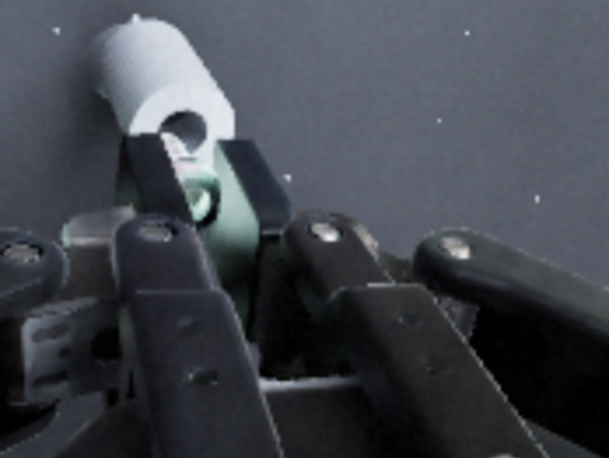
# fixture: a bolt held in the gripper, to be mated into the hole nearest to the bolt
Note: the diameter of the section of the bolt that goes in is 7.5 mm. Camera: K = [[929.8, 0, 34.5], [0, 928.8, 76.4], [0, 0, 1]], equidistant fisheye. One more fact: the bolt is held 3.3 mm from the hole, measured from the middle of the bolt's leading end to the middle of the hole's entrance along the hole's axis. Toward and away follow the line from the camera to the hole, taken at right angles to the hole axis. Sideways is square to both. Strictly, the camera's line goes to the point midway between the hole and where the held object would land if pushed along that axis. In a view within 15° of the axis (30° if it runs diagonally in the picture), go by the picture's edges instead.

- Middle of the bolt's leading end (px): (164, 150)
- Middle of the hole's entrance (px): (182, 133)
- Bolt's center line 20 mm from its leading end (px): (187, 195)
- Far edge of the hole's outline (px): (192, 153)
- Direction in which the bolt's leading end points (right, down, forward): [-0.08, -0.32, 0.94]
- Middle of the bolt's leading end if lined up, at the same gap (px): (186, 140)
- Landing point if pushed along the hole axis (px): (160, 143)
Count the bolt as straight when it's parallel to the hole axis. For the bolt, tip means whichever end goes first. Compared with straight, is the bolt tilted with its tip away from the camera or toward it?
It's tilted with its tip away from the camera.
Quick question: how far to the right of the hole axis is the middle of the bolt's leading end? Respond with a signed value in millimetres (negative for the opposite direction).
-4.9
